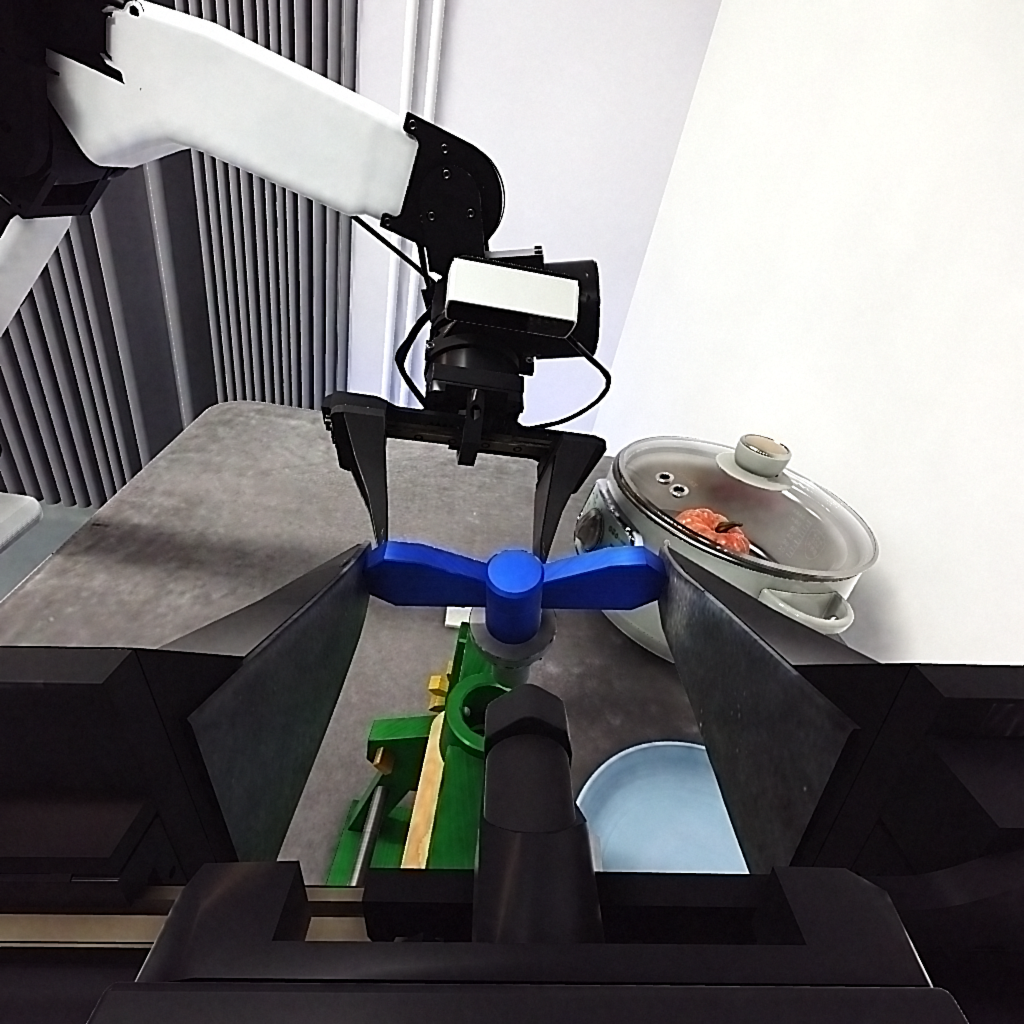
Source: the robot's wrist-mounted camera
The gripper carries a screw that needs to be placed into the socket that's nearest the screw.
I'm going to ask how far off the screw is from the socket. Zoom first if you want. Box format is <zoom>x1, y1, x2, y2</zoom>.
<zoom>350, 510, 630, 790</zoom>
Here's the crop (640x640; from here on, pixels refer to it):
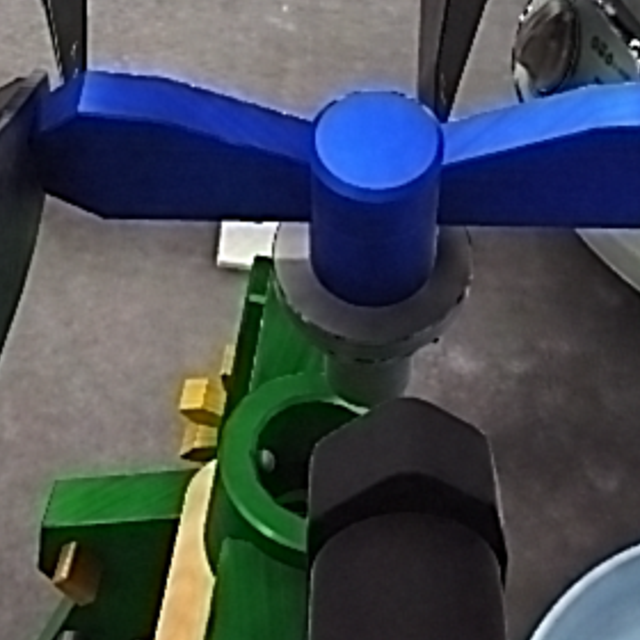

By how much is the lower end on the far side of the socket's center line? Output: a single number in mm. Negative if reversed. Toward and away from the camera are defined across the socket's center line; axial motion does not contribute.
3.3

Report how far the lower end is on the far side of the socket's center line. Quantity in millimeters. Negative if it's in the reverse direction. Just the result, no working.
3.3

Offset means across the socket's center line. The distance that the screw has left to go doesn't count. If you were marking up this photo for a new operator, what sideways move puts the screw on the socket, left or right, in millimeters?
Left, 2.6 mm

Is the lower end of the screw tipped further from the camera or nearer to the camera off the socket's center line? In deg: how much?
16° further

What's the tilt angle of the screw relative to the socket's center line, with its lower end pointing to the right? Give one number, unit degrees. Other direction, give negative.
7

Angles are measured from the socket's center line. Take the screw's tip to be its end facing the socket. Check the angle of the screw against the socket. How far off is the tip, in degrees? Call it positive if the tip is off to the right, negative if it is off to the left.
+7°
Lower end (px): [368, 371]
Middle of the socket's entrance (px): [324, 455]
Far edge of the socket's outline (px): [340, 399]
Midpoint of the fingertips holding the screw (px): [375, 118]
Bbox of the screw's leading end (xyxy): [324, 331, 411, 413]
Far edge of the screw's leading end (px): [377, 332]
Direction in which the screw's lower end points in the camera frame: [-0.02, 0.69, 0.72]

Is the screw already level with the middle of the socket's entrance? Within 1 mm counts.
No
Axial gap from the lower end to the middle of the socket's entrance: 15.2 mm
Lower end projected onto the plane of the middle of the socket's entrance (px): [347, 441]
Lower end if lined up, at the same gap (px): [344, 384]
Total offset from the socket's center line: 4.3 mm
